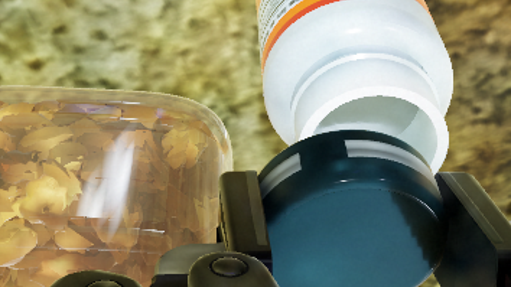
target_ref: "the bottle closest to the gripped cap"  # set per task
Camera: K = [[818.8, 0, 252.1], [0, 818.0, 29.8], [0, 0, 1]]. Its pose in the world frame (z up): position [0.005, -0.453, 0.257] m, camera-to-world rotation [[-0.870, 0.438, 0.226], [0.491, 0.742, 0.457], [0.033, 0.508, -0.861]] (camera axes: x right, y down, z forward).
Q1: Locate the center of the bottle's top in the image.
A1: (372, 148)

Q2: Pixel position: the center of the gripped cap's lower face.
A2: (342, 198)

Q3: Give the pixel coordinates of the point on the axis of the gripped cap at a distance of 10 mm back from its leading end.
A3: (349, 235)

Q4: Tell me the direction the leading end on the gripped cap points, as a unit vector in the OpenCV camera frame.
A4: [-0.06, -0.56, 0.83]

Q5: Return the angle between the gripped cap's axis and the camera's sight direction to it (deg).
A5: 46.7

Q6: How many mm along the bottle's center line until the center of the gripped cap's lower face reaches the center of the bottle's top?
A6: 25 mm

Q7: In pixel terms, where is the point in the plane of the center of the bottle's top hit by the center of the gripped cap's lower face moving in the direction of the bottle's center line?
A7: (328, 124)

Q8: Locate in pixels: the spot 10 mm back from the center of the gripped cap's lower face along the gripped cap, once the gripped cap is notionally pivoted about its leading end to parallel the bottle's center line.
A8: (348, 233)

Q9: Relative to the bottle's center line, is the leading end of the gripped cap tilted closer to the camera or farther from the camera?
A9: closer

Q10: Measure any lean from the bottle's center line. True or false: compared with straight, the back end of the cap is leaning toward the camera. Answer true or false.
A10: false

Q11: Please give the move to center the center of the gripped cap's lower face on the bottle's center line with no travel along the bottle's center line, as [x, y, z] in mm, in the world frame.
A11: [-6.0, 11.8, 0.0]

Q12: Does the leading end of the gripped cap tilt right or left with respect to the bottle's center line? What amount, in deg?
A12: 0.5 degrees left

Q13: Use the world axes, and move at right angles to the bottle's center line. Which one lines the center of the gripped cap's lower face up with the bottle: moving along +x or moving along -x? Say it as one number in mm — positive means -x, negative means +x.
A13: 6

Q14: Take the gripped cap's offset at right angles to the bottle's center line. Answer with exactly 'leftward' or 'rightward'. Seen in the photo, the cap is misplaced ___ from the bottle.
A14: leftward

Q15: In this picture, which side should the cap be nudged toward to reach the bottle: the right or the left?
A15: It should be nudged toward the right.

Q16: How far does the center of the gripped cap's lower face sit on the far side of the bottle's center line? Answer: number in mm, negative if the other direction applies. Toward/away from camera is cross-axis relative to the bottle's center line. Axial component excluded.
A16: -10

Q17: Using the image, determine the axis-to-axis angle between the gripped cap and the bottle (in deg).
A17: 3.9
